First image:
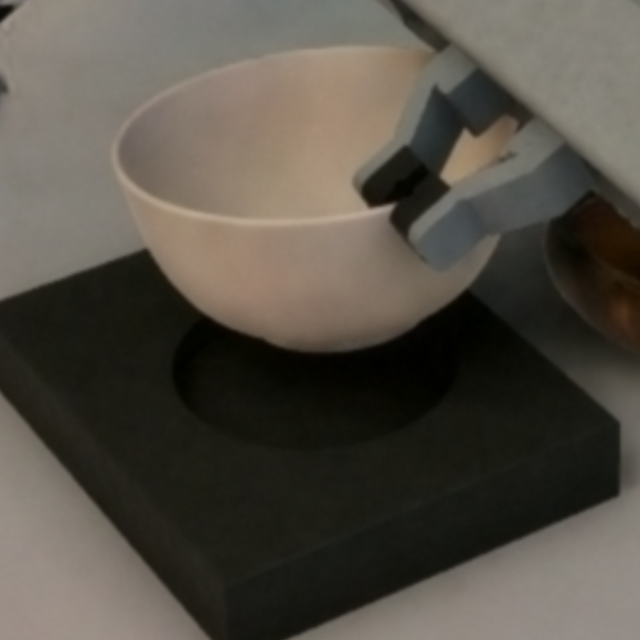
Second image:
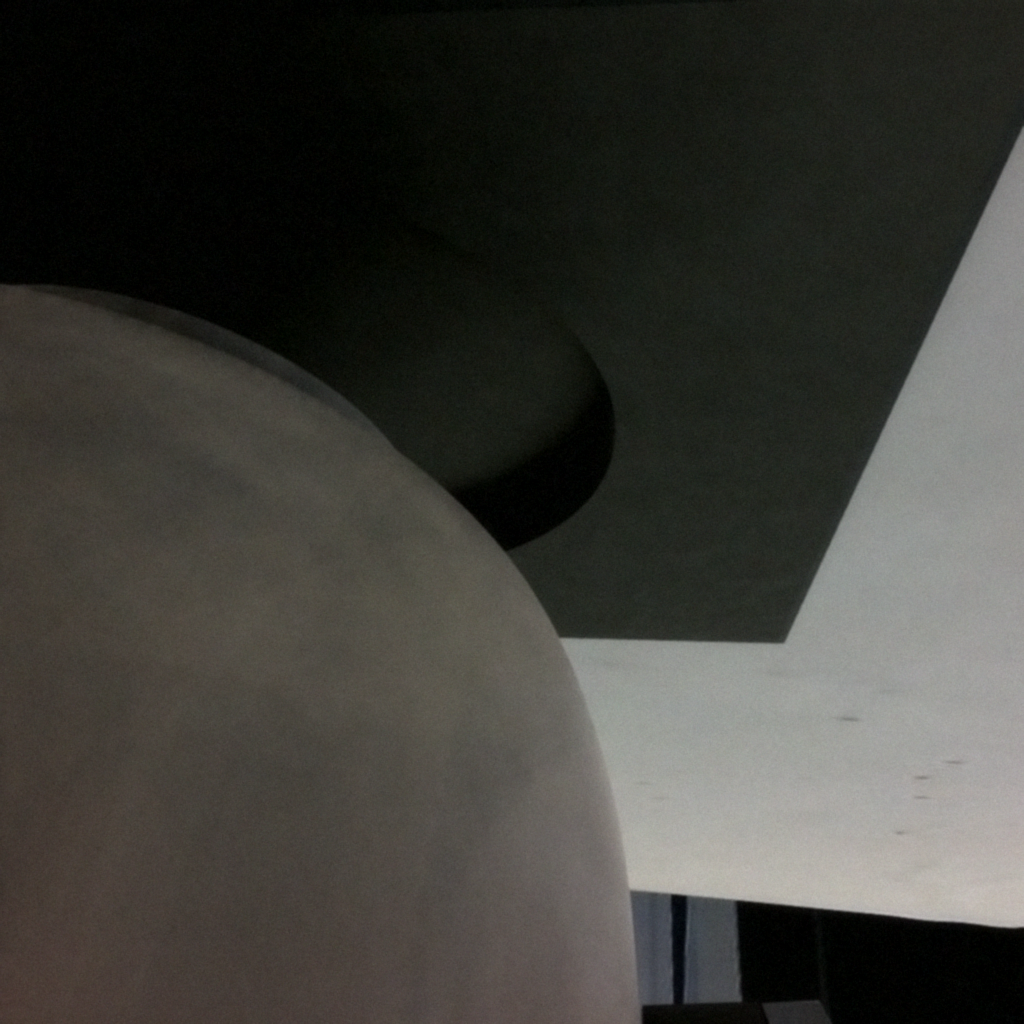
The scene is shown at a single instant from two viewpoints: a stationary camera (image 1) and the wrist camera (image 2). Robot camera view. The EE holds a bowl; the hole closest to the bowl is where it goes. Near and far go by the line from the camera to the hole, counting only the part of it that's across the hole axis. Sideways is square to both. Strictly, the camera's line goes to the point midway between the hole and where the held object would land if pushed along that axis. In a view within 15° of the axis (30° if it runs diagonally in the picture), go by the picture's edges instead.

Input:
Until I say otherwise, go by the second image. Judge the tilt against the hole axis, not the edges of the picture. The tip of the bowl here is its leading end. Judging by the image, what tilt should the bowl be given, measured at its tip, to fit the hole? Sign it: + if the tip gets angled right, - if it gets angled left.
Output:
-7.4°
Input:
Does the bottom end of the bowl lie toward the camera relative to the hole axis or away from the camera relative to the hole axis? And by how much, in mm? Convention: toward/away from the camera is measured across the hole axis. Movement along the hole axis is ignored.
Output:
Toward, 8.6 mm
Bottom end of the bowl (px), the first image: x=339, y=308
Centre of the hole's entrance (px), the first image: x=315, y=360
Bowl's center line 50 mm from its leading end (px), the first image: x=321, y=154
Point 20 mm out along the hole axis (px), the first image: x=312, y=304
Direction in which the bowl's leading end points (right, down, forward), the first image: [0.08, 0.88, 0.46]
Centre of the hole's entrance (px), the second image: x=280, y=431
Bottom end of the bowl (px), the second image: x=181, y=452
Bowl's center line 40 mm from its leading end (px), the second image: x=27, y=818
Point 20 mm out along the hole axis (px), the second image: x=250, y=576
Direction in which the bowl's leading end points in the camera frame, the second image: [0.19, -0.86, 0.47]
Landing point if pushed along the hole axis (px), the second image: x=201, y=373
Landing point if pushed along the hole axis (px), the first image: x=341, y=337
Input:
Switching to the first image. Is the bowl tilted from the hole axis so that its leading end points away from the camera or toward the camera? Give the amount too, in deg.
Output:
Toward, 7.2 deg
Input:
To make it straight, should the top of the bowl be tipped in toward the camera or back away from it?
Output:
It should be tipped 7.2 degrees in toward the camera.
